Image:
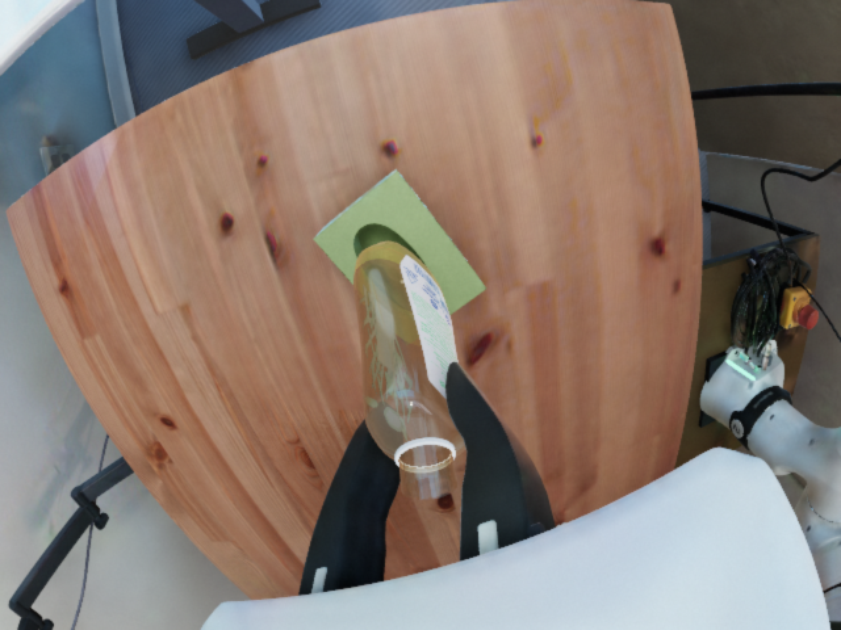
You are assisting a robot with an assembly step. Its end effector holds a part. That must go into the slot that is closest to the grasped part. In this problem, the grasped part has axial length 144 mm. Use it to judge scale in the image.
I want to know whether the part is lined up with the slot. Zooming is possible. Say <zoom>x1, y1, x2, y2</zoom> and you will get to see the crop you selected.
<zoom>240, 180, 610, 550</zoom>
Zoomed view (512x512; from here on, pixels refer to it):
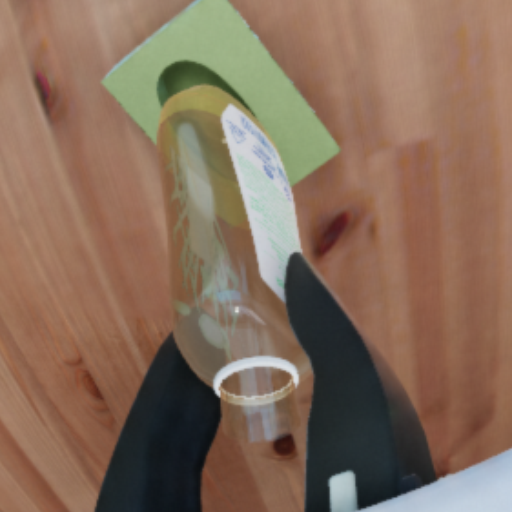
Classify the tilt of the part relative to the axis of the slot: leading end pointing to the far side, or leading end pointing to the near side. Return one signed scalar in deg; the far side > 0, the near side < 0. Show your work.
Leading end at [224, 138]
50 mm back along its center line: [232, 208]
If it were straight, that would be at [228, 178]
The difference has a component of 32.4 px to the far side
At about 2.36 px/mm, that's 32.4 / 2.36 = 13.7 mm
Its back end leans asin(13.7 / 50) = 16° that way, so its leading end points to the near side
=> -16
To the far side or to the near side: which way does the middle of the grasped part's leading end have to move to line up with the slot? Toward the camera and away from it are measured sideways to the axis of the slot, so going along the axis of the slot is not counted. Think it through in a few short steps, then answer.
Leading end at [224, 138], slot at [215, 123]
Gap along the axis ≈ 30.8 mm
Pushed straight in, it lands at [222, 119]
Its miss has a component of 3.5 px to the near side
Scale that way ≈ 1.85 px/mm
Offset = 3.5 / 1.85 = 1.9 mm
=> far side
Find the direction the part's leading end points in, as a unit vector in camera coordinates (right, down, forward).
[-0.10, -0.62, 0.77]
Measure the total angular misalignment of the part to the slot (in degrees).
16°
